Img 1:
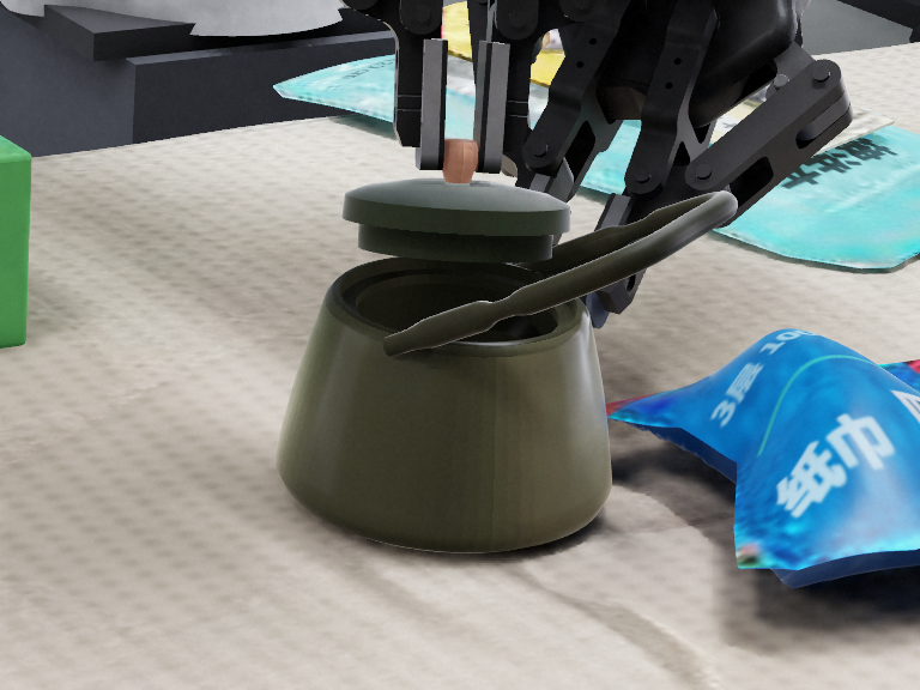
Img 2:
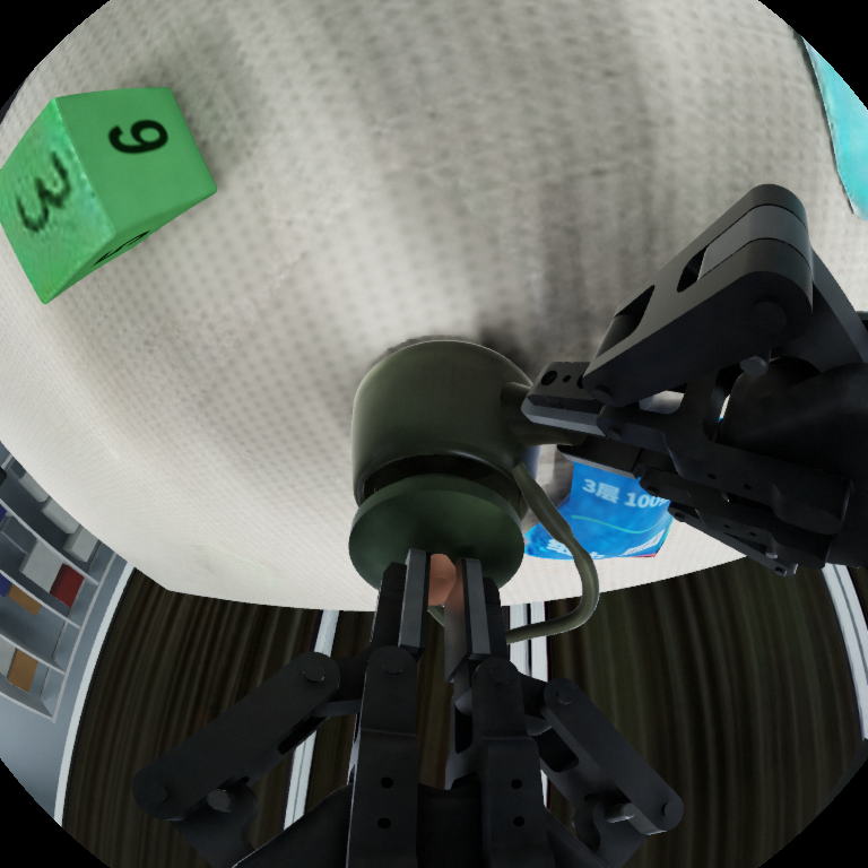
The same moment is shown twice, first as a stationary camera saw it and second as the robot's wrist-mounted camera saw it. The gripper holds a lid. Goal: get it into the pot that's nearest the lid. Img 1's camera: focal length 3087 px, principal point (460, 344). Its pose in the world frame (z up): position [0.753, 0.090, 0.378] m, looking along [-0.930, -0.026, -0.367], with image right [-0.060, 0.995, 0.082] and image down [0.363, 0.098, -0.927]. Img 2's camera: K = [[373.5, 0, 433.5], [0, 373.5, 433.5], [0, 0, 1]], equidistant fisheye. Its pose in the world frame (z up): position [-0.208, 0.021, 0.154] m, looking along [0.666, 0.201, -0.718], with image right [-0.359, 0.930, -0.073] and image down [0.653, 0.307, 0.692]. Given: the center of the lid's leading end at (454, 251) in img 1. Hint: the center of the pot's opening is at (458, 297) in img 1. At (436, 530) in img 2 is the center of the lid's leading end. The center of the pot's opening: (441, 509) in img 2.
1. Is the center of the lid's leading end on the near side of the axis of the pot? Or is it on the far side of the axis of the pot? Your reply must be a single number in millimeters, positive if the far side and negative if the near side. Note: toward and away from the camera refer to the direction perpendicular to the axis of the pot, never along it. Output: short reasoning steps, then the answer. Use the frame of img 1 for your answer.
Img 1: leading end at (454, 251), pot at (458, 297)
Img 2: leading end at (436, 530), pot at (441, 509)
Let g be the gap along the axis, d the offset away from img 1's camera, and s the offset to the right in img 1
s ≈ -2.3 mm
In img 1 it looks 13.3 mm out along the axis: 0.94 g + 0.35 d = 13.3
In img 2 it looks 8.3 mm out along the axis: 0.82 g - 0.54 d + 0.17 s = 8.3
Solving: g = 12.9 mm, d = 3.4 mm
Answer: 3.4

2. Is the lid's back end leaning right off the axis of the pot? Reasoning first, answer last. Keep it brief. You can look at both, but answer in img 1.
Leading end at (454, 251)
30 mm back along its center line: (460, 147)
If it were straight, that would be at (463, 152)
The difference has a component of 3.1 px left
At about 3.49 px/mm, that's 3.1 / 3.49 = 0.9 mm
Its back end leans asin(0.9 / 30) = 2° that way, so its leading end points right
Answer: No

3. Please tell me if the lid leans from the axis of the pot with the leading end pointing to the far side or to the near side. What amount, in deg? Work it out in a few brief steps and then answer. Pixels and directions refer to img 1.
If it were straight, the lid would be seen about 70° from end-on
It's seen about 84° from end-on
Its back end leans 84 - 70 = 14° to the far side, so its leading end points to the near side
Answer: Near side, 14 degrees
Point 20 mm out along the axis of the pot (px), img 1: (464, 233)
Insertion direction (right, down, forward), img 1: [-0.08, 0.93, 0.37]
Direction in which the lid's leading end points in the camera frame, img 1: [-0.06, 0.99, 0.13]
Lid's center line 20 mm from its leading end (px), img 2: (436, 568)
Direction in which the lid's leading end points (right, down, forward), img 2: [0.02, -0.50, 0.86]
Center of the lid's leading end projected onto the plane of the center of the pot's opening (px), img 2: (438, 503)
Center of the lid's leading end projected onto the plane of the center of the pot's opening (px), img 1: (451, 292)

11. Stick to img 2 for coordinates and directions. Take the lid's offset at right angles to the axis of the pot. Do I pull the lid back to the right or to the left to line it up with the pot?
right

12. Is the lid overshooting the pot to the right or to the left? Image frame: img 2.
left
